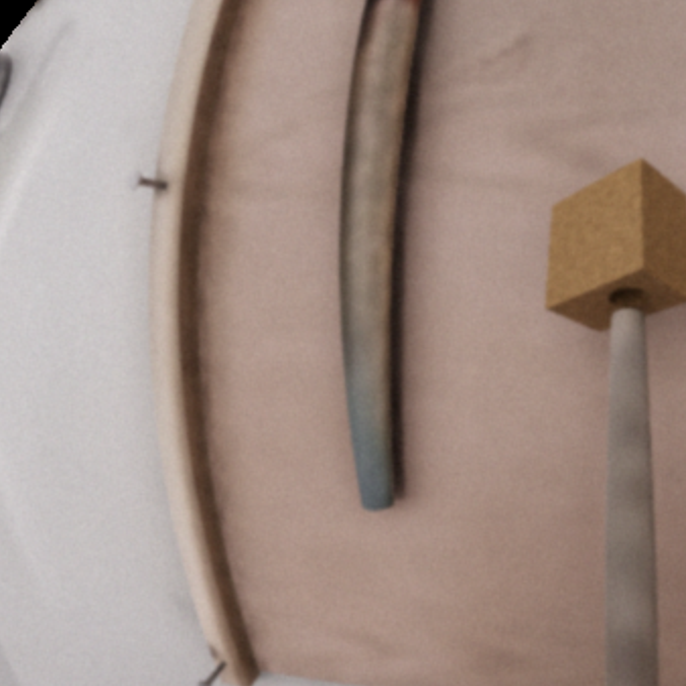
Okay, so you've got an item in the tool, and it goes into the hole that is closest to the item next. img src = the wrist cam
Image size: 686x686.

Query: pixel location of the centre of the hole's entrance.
(629, 297)
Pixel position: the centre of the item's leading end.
(628, 317)
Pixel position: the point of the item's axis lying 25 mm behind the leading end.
(629, 413)
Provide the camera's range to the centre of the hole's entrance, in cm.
12.7 cm
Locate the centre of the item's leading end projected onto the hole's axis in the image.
(629, 310)
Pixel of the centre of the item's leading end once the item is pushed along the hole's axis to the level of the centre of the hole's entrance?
(628, 305)
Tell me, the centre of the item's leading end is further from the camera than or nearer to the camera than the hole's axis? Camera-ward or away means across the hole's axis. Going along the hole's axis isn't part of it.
Further
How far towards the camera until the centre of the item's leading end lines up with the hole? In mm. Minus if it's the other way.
4.1
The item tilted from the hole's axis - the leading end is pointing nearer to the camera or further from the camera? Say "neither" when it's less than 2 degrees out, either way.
Further
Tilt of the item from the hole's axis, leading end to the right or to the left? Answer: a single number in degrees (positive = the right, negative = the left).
-0.3
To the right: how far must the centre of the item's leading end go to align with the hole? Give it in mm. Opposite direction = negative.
0.2
